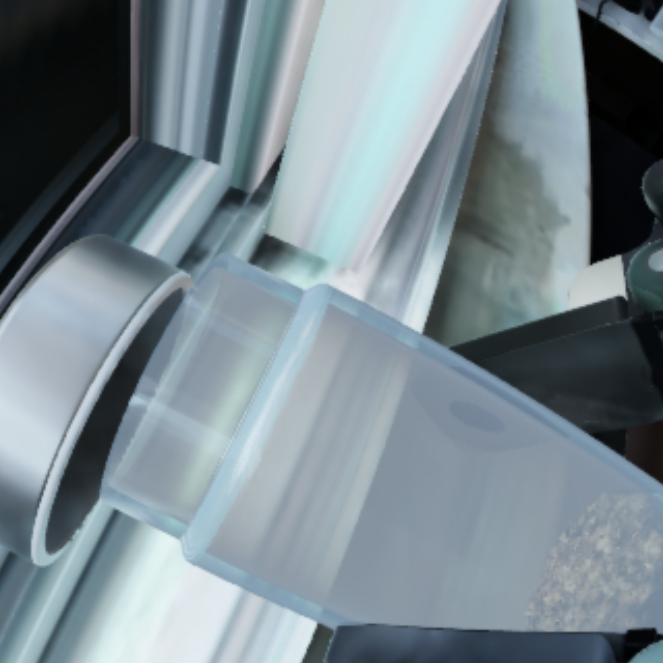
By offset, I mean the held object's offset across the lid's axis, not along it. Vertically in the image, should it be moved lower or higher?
Lower
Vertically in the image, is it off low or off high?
High
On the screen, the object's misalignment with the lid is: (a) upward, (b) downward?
(a) upward
